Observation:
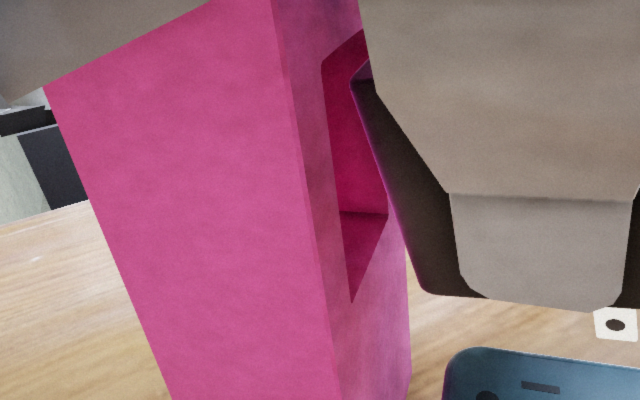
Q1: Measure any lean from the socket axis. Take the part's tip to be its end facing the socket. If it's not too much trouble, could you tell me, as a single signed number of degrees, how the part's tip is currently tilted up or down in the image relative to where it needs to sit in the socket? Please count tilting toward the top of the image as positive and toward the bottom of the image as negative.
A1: -6°
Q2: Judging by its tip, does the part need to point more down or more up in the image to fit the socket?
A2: up
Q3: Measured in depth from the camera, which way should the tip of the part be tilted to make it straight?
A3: Toward the camera
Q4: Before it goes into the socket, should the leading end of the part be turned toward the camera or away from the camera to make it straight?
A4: toward
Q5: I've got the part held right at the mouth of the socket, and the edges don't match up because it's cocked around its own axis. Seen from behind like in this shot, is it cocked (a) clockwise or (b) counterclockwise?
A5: b
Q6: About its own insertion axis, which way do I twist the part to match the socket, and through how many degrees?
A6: Clockwise, through 6 degrees.
